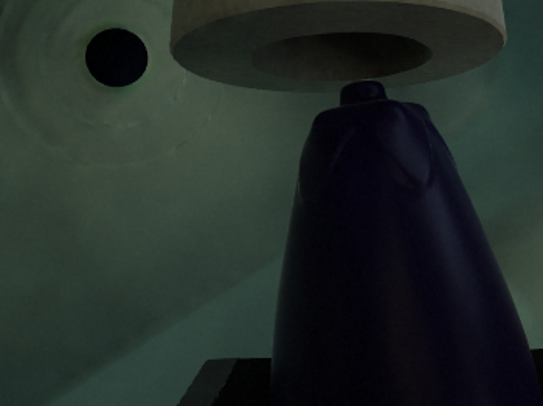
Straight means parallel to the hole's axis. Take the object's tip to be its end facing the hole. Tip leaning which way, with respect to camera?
Toward the camera.
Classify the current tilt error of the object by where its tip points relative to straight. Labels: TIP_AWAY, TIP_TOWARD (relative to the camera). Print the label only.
TIP_TOWARD
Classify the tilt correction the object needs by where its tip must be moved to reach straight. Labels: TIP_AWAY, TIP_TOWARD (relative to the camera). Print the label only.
TIP_AWAY
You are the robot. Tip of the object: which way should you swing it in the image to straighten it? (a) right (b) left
a
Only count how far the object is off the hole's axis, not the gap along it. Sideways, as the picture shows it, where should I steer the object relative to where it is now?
Further left
